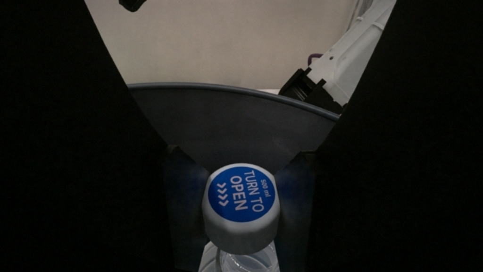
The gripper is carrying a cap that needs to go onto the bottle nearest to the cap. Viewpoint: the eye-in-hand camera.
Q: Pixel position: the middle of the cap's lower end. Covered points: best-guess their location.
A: (241, 215)
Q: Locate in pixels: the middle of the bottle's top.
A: (256, 239)
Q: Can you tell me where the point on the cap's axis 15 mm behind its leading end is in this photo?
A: (241, 193)
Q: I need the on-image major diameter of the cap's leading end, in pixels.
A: 76 px
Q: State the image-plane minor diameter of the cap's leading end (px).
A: 70 px
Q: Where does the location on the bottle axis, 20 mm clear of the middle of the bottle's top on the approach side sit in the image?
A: (263, 211)
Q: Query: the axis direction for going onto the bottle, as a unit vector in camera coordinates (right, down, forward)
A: [-0.09, 0.78, 0.62]
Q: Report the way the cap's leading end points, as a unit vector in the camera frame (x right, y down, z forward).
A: [0.00, 0.78, 0.63]
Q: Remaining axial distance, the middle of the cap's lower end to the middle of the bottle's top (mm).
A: 4.5 mm
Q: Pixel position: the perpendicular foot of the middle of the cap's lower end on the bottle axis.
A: (257, 233)
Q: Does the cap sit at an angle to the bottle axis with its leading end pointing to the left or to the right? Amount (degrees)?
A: right, 5°
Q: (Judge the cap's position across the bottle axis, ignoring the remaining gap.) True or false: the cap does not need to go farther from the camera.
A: True
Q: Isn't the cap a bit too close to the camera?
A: No
